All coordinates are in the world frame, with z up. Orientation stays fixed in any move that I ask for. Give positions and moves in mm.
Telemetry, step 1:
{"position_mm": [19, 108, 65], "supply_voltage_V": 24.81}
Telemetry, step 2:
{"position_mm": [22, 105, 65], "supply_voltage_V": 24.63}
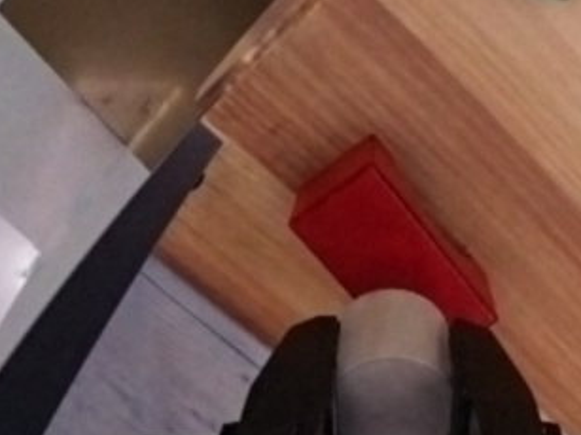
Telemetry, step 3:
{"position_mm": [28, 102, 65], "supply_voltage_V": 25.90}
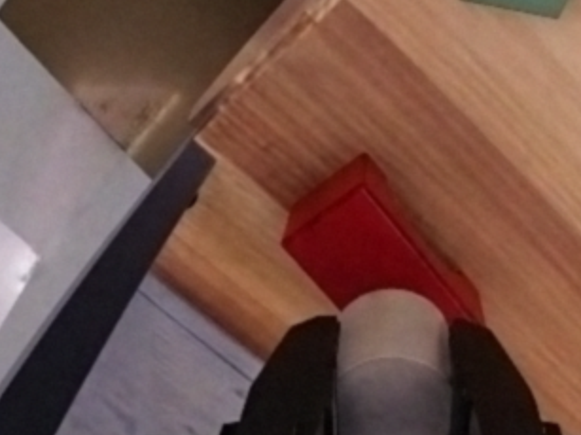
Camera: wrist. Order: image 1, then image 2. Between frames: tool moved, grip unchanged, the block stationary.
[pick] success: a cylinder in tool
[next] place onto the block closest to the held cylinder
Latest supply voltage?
25.90 V

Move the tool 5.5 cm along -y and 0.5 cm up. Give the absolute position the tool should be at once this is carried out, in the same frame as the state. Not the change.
[28, 47, 70]

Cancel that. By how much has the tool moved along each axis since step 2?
[6, -3, 0]
